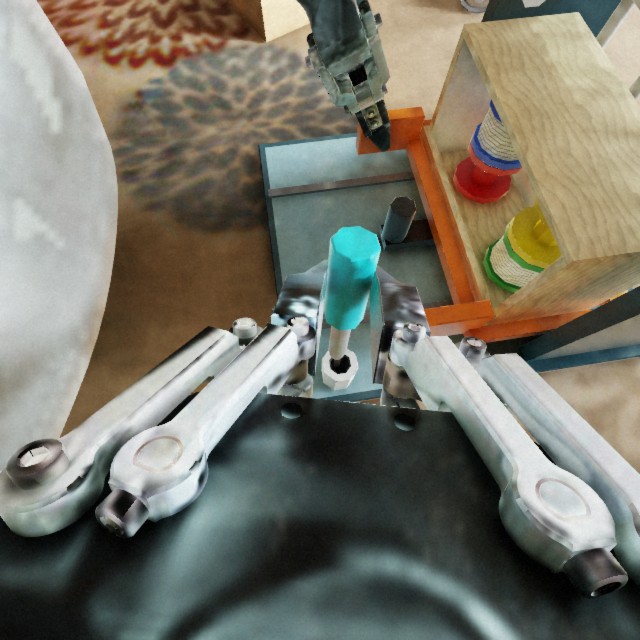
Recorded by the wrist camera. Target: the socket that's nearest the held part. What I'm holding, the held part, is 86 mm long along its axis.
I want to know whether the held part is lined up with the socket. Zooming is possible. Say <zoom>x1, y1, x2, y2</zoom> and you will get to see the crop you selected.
<zoom>280, 300, 380, 400</zoom>
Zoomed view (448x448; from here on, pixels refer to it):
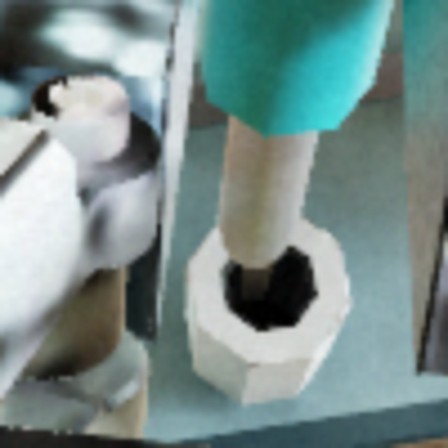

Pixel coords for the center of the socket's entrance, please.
(268,283)

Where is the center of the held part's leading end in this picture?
(252,250)

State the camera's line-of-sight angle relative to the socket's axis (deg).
13

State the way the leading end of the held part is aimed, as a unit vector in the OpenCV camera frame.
[-0.04, 0.55, 0.83]

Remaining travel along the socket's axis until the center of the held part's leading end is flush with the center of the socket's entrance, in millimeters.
Hard to tell when looking along the axis: roughly 23 to 46 mm. A side view would settle it.

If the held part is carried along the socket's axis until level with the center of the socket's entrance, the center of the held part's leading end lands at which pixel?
(244,298)

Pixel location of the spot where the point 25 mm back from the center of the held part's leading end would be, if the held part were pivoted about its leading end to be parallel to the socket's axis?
(261,194)

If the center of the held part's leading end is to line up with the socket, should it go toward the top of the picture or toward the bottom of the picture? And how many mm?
2.2 mm up

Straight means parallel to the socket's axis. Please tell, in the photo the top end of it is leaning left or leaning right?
right

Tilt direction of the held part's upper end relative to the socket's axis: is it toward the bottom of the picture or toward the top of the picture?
up

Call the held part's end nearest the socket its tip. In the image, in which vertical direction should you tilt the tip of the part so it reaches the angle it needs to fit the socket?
Up

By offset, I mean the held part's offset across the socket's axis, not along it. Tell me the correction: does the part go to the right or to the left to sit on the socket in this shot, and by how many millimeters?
To the right, 3.5 millimeters

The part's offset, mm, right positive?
-3.5 mm
